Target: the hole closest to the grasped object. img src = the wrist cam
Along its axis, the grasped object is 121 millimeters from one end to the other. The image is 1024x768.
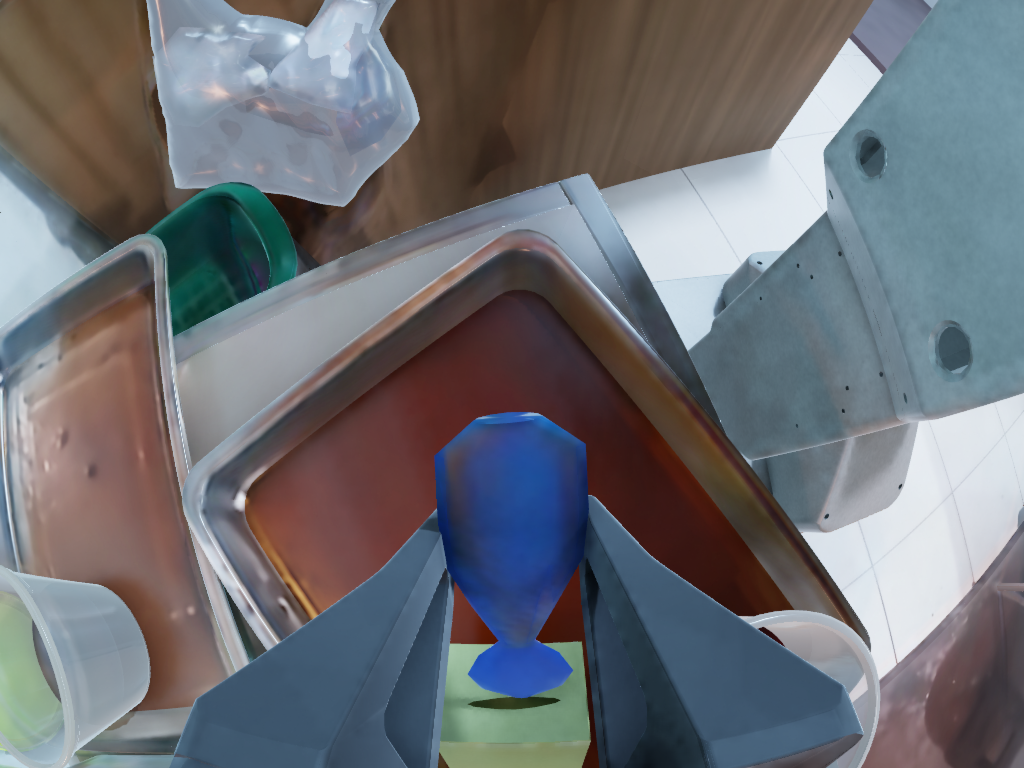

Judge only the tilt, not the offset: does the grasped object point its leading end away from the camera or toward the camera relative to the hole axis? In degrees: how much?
2 degrees away
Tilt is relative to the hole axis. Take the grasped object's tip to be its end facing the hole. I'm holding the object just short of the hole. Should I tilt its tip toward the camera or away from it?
Toward the camera.
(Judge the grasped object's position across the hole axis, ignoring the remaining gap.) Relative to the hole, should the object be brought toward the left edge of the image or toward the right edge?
It should be brought toward the left edge.
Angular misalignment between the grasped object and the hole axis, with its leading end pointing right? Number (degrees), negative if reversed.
0
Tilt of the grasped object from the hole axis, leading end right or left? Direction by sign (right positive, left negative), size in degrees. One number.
0
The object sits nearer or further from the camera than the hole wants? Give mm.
Nearer, 3.2 mm.
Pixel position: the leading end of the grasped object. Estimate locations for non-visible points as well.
(521, 694)
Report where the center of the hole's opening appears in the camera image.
(514, 703)
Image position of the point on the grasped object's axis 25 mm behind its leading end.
(520, 667)
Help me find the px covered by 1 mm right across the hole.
2.6
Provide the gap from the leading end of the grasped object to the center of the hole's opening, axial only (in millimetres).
16.7
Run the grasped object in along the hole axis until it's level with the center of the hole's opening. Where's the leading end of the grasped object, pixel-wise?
(522, 709)
